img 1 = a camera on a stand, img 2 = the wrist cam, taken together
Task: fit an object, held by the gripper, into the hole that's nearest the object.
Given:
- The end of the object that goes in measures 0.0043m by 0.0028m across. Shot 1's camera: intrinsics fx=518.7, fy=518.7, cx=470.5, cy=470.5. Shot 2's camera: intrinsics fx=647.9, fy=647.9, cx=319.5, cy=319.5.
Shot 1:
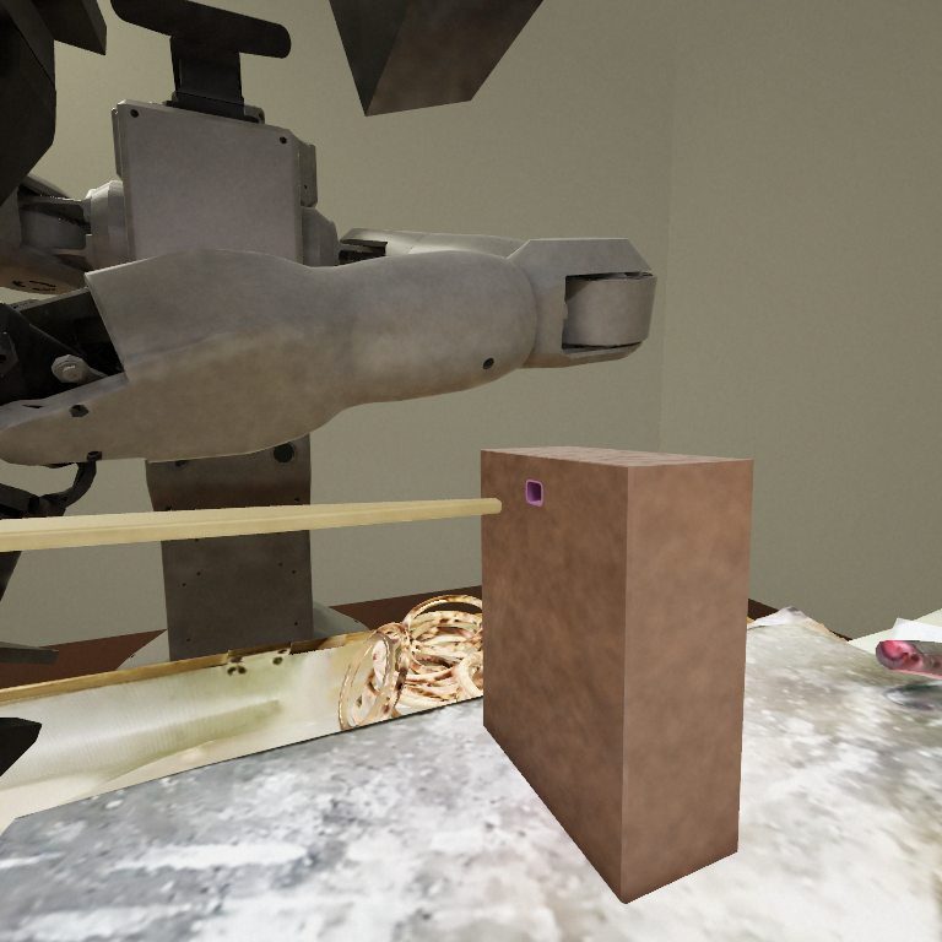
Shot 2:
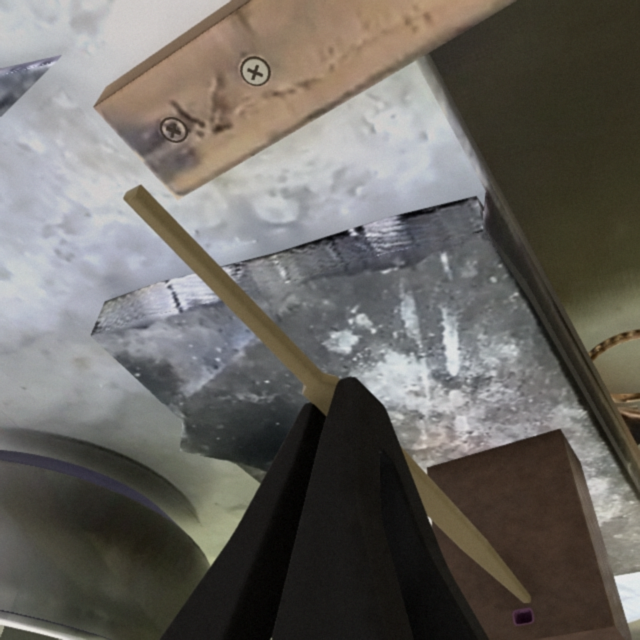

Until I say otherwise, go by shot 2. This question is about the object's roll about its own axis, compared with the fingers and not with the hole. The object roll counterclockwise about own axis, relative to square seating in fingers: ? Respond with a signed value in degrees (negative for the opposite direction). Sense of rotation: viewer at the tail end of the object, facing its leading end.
-5

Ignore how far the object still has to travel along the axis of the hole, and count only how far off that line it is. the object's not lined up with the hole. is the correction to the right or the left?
to the left

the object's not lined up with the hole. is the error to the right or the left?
to the right

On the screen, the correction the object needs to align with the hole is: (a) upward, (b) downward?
(b) downward

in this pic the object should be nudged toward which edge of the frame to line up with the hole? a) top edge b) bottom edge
b

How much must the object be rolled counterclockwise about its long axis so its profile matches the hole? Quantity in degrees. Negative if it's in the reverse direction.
7

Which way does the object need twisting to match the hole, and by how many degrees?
Counterclockwise, 7°

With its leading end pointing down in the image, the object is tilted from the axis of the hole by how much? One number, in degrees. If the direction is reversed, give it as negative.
-1
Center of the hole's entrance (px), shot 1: (534, 492)
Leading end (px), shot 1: (498, 505)
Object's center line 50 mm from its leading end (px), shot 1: (216, 522)
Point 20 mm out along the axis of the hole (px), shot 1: (436, 500)
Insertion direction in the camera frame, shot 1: [0.92, -0.05, 0.39]
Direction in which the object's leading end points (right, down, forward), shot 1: [0.92, -0.03, 0.39]
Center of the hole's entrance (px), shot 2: (523, 616)
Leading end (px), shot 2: (526, 599)
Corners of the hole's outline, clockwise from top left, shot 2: (513, 611), (530, 608), (533, 621), (515, 624)
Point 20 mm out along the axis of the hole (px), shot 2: (499, 592)
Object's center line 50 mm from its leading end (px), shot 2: (462, 532)
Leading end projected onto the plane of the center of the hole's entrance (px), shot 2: (533, 605)
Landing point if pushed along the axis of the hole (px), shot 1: (524, 503)

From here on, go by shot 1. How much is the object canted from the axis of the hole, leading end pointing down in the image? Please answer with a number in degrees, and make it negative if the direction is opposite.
1
